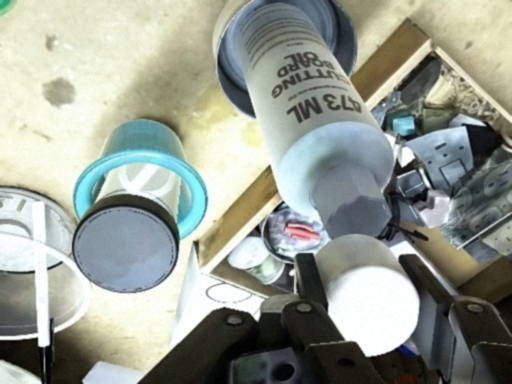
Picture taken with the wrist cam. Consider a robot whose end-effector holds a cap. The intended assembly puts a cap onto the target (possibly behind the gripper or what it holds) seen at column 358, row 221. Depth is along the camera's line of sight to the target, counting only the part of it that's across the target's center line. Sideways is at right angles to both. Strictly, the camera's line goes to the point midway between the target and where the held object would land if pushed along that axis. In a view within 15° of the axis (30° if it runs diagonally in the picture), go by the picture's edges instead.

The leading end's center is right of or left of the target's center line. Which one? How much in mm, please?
9.5 mm left
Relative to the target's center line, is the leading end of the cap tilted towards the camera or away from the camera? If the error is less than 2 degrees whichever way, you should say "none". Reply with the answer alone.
Away
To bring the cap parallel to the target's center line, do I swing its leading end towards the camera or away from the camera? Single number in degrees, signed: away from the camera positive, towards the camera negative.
-25.6
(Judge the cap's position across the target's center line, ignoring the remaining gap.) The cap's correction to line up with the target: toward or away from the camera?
Toward
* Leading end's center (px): (353, 275)
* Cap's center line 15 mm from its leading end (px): (361, 296)
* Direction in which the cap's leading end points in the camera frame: [0.00, -0.29, 0.96]
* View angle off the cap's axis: 29.0 degrees
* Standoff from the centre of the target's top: 19.0 mm
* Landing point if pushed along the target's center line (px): (337, 237)
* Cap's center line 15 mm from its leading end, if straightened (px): (366, 309)
